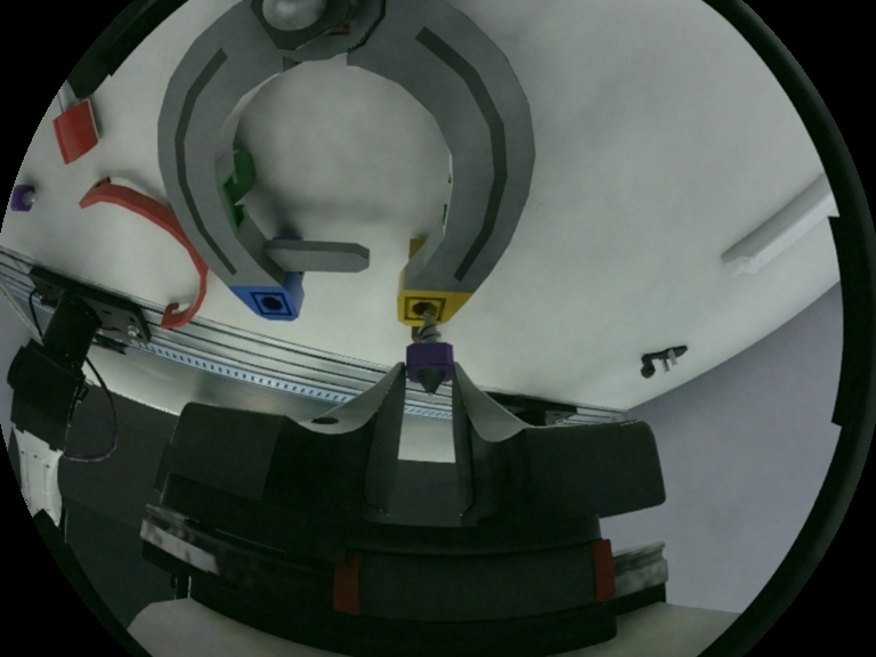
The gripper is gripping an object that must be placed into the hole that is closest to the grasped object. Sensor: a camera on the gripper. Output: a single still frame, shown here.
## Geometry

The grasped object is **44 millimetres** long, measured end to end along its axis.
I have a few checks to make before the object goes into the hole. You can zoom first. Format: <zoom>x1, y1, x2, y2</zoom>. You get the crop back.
<zoom>350, 250, 470, 370</zoom>
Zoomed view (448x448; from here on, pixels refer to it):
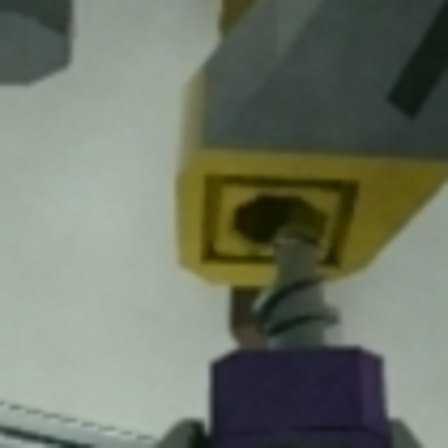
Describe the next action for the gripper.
Shift the object 3 mm to the left. Then guide it straight in.
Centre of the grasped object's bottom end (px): [296, 233]
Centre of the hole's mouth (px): [276, 225]
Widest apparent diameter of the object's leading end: 46 px
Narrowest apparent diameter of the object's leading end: 26 px
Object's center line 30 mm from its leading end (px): [299, 435]
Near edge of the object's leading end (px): [296, 219]
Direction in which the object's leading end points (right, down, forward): [-0.03, -0.85, 0.52]
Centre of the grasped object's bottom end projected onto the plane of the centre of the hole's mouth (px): [295, 222]
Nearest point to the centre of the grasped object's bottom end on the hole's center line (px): [276, 235]
